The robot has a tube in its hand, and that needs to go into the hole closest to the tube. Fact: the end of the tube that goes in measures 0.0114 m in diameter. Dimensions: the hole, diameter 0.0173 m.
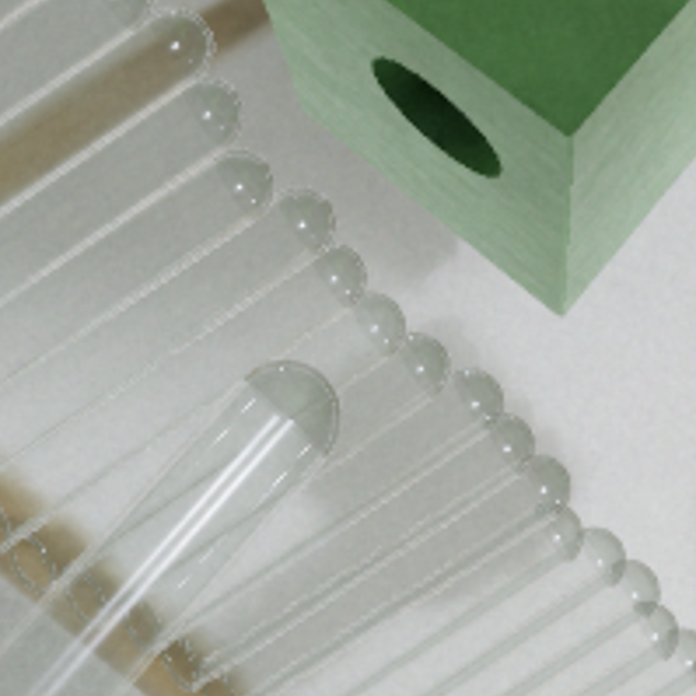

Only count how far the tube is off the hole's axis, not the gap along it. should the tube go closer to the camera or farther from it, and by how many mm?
closer to the camera, 5.7 mm

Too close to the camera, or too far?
Too far.

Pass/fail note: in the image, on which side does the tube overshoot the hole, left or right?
Right

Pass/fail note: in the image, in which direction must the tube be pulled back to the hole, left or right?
Left

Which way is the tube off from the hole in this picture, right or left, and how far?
Right, 8.5 mm
